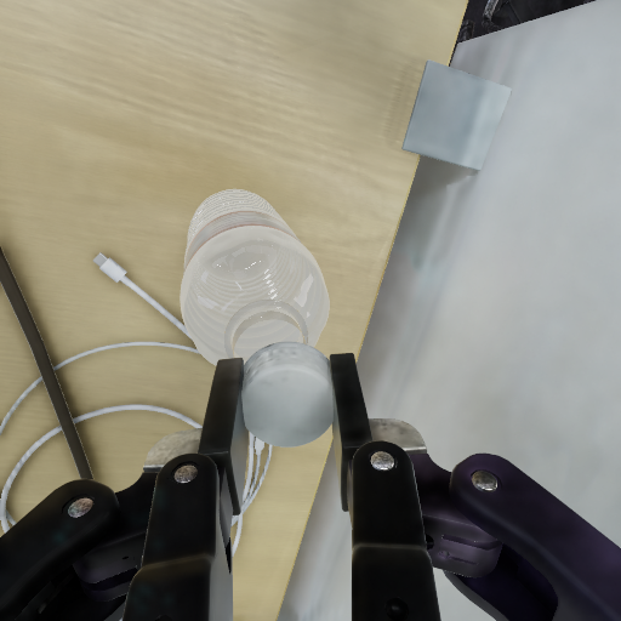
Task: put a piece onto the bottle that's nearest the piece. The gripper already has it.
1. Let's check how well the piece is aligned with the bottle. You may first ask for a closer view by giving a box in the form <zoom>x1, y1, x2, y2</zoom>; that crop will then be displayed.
<zoom>190, 270, 370, 450</zoom>
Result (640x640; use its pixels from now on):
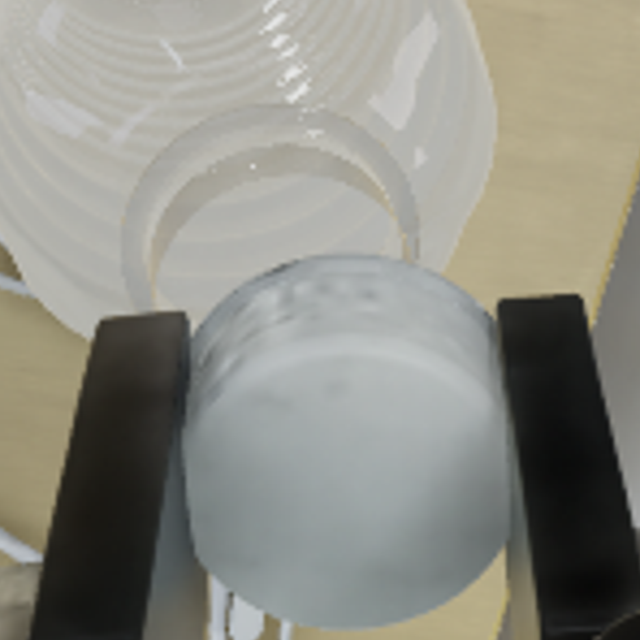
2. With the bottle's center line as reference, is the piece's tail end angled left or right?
Left
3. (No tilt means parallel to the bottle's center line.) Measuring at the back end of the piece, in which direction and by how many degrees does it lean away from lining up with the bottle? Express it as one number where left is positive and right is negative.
+9°
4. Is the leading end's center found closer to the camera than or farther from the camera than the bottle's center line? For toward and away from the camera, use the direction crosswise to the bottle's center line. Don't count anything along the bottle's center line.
Closer
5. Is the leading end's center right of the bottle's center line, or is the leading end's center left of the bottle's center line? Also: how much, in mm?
Right, 2.3 mm
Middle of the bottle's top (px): [276, 261]
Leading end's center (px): [348, 409]
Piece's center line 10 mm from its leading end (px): [349, 478]
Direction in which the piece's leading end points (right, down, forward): [-0.05, -0.38, 0.92]
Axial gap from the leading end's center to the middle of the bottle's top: 31.7 mm
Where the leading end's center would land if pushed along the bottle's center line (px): [295, 244]
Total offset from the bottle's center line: 2.6 mm
